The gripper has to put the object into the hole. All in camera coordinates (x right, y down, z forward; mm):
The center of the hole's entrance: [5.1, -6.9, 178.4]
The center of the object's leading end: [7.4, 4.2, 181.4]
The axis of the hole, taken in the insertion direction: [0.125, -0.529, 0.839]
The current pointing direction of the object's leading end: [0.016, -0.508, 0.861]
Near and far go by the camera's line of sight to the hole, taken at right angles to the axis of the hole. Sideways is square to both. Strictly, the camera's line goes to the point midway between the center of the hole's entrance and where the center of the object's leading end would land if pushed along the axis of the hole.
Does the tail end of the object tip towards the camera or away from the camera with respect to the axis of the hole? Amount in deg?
2.6° towards

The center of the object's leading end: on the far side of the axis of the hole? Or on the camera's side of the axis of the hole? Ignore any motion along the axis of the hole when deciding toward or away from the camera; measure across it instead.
far side

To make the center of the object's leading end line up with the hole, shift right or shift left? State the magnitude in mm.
4.3 mm left

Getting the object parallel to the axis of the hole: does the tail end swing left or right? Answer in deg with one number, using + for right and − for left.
-6.0
